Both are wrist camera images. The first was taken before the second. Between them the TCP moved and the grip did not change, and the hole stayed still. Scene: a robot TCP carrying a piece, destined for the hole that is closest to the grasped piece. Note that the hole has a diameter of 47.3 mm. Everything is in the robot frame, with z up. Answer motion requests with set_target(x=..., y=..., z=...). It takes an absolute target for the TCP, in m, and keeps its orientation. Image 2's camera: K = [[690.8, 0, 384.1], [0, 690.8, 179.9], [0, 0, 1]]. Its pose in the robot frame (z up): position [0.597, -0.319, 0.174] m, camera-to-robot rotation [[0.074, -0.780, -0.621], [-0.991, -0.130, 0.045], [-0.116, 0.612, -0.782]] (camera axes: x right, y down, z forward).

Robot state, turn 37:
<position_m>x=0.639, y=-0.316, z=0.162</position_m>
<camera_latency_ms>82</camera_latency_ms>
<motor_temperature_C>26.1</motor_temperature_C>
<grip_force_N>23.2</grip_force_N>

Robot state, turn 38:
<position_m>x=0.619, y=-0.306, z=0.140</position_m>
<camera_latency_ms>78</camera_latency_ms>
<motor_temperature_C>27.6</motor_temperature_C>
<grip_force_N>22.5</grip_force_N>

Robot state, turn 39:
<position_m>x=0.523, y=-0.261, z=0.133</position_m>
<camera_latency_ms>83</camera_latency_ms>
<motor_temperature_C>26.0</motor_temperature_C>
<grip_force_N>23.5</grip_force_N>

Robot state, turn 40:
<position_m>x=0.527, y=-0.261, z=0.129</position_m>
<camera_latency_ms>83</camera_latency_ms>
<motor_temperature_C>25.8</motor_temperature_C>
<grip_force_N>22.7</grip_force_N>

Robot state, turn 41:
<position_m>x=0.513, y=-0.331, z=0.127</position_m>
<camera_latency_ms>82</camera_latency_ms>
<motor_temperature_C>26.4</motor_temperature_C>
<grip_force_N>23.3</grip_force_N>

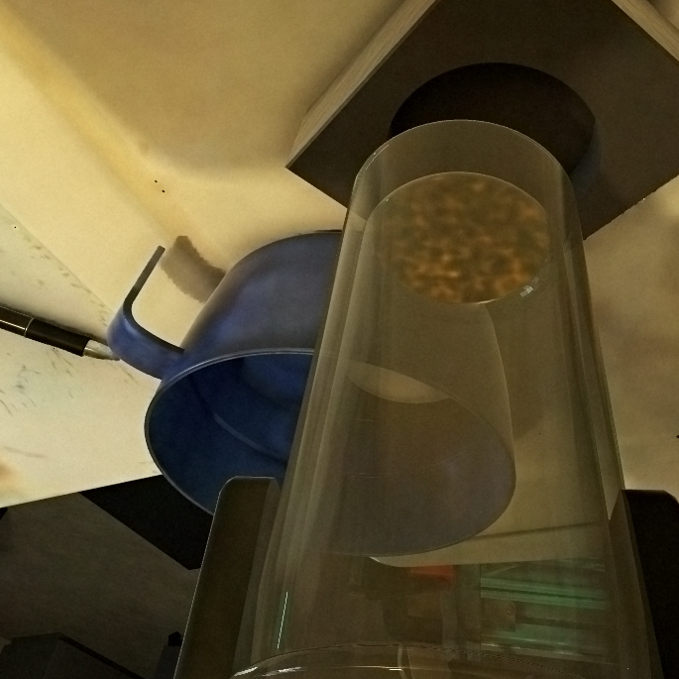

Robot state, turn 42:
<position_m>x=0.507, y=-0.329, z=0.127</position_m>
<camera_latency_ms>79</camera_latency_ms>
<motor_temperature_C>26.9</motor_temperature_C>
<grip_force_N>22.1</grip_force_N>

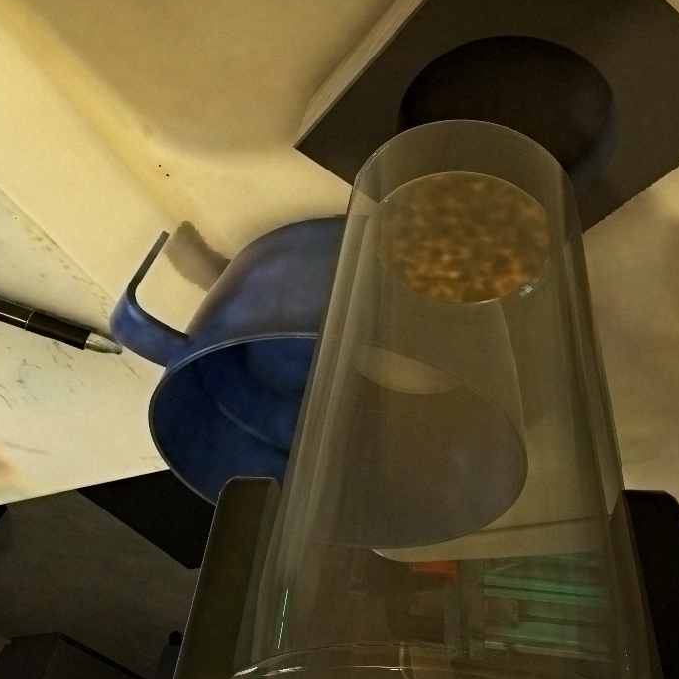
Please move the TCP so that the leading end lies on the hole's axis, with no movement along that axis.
set_target(x=0.515, y=-0.337, z=0.127)
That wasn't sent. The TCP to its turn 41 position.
set_target(x=0.513, y=-0.331, z=0.127)
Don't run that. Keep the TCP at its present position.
set_target(x=0.507, y=-0.329, z=0.127)
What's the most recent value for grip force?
22.1 N
